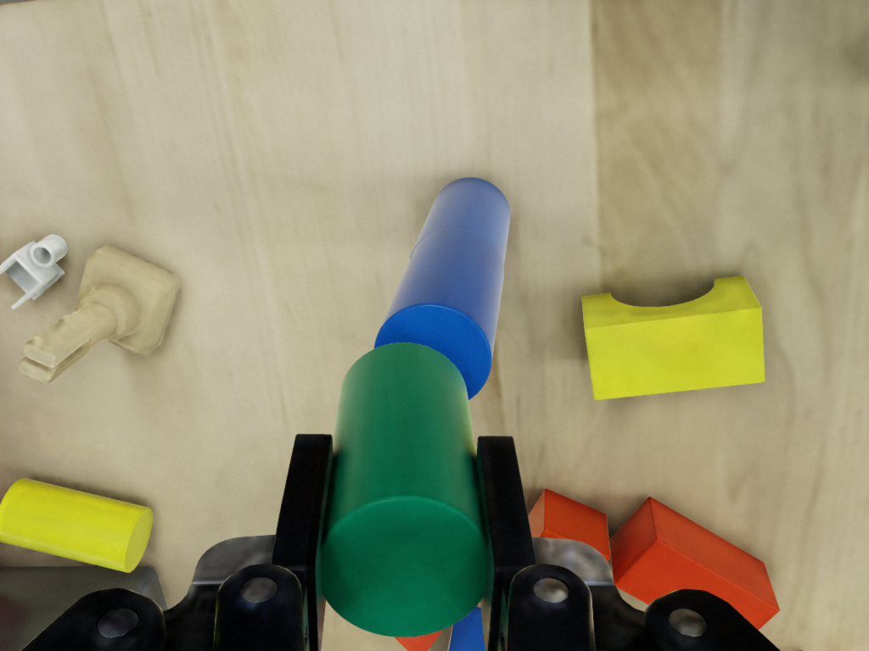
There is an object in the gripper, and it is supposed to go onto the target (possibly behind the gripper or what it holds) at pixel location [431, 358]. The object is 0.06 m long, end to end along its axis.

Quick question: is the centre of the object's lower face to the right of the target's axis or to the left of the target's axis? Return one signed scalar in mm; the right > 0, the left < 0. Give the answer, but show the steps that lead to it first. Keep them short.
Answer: Leading end at x=403, y=399, target at x=431, y=358
Gap along the axis ≈ 17.0 mm
Pushed straight on, it lands at x=414, y=365
Its miss has a component of 15.1 px to the left
Scale that way ≈ 4.05 px/mm
Offset = 15.1 / 4.05 = 3.7 mm
Final answer: -3.7
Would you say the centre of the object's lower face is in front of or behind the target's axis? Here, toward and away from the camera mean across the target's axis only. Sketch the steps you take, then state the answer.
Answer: Leading end at x=403, y=399, target at x=431, y=358
Gap along the axis ≈ 17.0 mm
Pushed straight on, it lands at x=414, y=365
Its miss has a component of 11.2 px away from the viewer
Scale that way ≈ 3.56 px/mm
Offset = 11.2 / 3.56 = 3.1 mm
Final answer: behind
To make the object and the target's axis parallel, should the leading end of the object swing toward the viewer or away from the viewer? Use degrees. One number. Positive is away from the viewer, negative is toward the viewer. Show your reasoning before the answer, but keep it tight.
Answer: Leading end at x=403, y=399
50 mm back along its center line: x=404, y=535
If it were straight, that would be at x=359, y=539
The difference has a component of 13.9 px toward the viewer
At about 4.45 px/mm, that's 13.9 / 4.45 = 3.1 mm
Its tail end leans asin(3.1 / 50) = 4° that way, so its leading end points away from the viewer
Final answer: -4
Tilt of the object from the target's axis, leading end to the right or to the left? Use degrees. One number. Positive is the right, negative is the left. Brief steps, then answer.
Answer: Leading end at x=403, y=399
50 mm back along its center line: x=404, y=535
If it were straight, that would be at x=359, y=539
The difference has a component of 41.7 px to the right
At about 5.65 px/mm, that's 41.7 / 5.65 = 7.4 mm
Its tail end leans asin(7.4 / 50) = 9° that way, so its leading end points to the left
Final answer: -9
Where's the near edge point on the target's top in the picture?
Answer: x=447, y=306
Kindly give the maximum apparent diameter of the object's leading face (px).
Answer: 128 px
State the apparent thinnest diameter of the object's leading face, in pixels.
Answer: 112 px
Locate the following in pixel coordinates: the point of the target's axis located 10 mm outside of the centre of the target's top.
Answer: x=426, y=378
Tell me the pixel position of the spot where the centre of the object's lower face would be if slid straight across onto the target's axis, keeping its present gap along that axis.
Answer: x=422, y=392
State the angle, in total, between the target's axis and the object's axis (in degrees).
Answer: 9°
